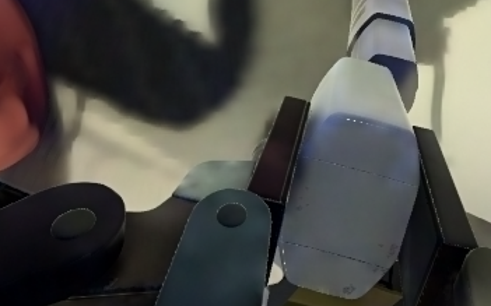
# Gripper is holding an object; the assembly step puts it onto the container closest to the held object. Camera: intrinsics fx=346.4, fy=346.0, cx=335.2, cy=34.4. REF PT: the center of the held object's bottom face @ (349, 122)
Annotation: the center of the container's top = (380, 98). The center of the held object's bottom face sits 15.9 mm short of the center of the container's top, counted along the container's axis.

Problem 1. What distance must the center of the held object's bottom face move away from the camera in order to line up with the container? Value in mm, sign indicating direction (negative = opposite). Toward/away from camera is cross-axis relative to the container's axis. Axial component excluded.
+3.0
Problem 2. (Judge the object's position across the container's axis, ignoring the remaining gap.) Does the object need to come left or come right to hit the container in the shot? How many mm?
Right, 11.3 mm
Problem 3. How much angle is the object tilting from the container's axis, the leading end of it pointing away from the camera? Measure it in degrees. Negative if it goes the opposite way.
+19
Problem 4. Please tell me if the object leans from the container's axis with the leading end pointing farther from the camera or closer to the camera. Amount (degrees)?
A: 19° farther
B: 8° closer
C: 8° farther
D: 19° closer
A
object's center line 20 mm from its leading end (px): (348, 153)
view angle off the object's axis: 26°
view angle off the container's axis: 41°
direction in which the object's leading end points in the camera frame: [0.05, -0.21, 0.98]
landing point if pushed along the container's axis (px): (351, 91)
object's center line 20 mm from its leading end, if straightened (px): (345, 171)
